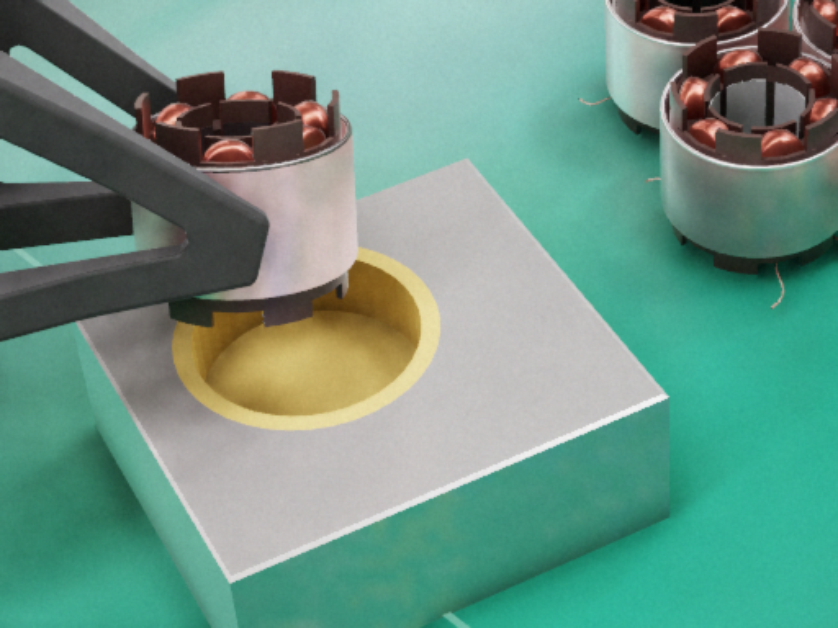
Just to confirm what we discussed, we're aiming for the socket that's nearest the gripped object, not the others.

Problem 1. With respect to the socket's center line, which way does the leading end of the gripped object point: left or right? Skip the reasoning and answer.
Left
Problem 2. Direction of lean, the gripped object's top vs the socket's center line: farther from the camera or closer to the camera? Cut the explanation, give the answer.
Farther
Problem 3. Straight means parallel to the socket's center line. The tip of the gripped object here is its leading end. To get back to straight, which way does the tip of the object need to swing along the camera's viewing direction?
Away from the camera
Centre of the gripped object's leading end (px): (249, 290)
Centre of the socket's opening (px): (306, 332)
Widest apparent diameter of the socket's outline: 231 px
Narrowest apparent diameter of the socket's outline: 158 px
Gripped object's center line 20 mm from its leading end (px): (243, 198)
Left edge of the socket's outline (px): (191, 351)
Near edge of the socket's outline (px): (319, 414)
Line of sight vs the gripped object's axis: 68°
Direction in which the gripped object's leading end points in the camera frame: [0.03, 0.92, 0.39]
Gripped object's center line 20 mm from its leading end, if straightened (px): (236, 216)
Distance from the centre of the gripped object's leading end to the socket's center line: 10 mm
